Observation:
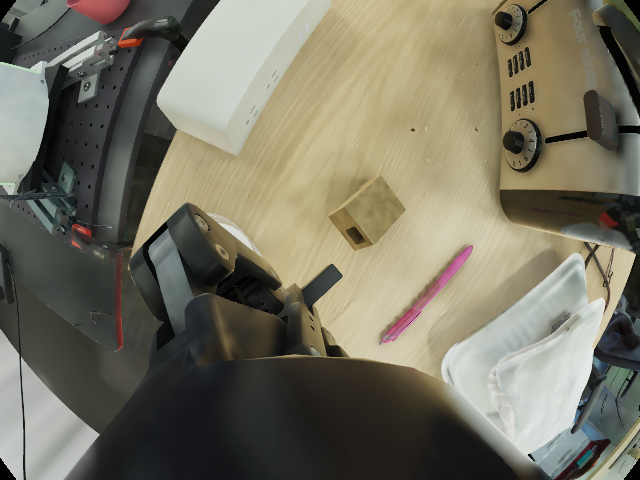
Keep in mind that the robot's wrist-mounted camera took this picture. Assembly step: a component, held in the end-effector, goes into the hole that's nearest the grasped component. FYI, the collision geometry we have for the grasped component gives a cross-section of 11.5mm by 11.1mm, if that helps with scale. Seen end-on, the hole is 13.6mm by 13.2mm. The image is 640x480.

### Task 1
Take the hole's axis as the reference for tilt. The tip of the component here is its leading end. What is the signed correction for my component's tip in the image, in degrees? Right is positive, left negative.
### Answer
-3°
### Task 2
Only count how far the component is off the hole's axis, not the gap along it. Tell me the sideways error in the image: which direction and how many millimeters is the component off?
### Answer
Right, 6.8 mm
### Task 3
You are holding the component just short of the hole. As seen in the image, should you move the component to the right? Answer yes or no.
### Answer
No
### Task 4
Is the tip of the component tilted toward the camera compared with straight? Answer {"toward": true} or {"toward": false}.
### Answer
{"toward": true}
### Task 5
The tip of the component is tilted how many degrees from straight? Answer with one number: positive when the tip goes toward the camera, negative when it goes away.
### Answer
+5°
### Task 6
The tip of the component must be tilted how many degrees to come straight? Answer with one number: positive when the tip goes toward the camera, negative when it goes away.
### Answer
-5°
